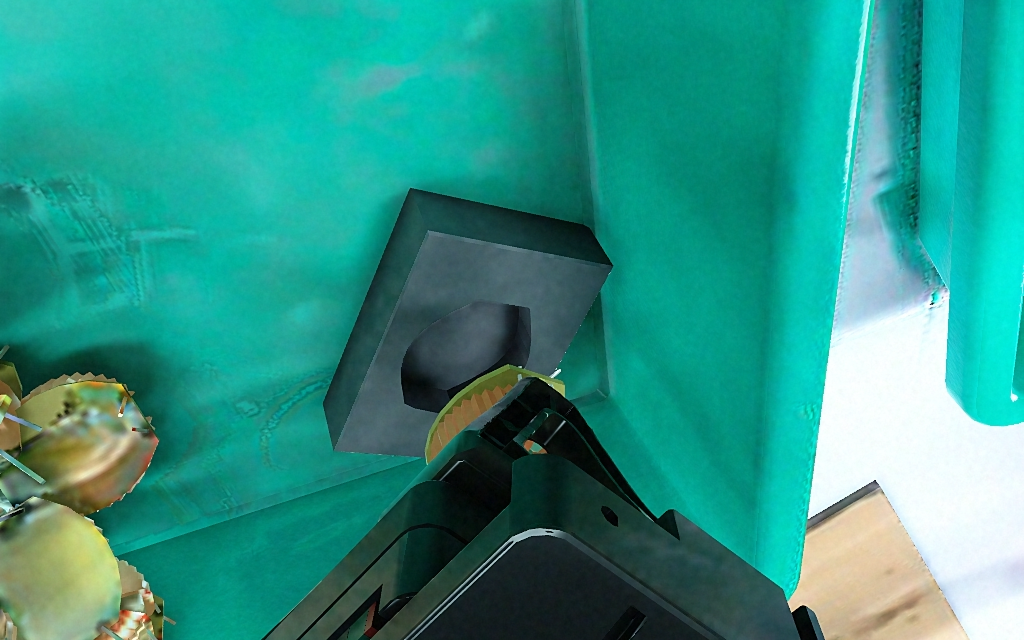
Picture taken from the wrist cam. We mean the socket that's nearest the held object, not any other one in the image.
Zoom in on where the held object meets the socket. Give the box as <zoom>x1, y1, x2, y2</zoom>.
<zoom>310, 160, 610, 460</zoom>
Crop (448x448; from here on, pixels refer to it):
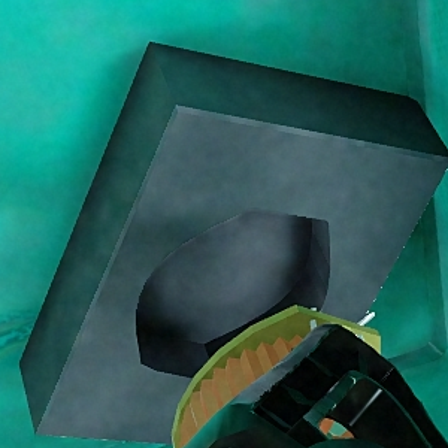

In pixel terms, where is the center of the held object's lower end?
[275, 393]

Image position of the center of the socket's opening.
[234, 300]

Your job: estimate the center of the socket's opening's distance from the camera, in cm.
23.1 cm

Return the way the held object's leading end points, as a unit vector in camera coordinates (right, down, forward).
[-0.29, -0.62, 0.73]

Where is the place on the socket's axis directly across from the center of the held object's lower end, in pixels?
[275, 403]

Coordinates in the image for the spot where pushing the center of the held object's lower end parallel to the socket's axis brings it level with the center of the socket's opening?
[233, 289]

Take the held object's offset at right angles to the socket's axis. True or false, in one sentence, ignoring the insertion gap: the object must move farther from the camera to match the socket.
True, it must move farther from the camera.

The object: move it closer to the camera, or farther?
Farther
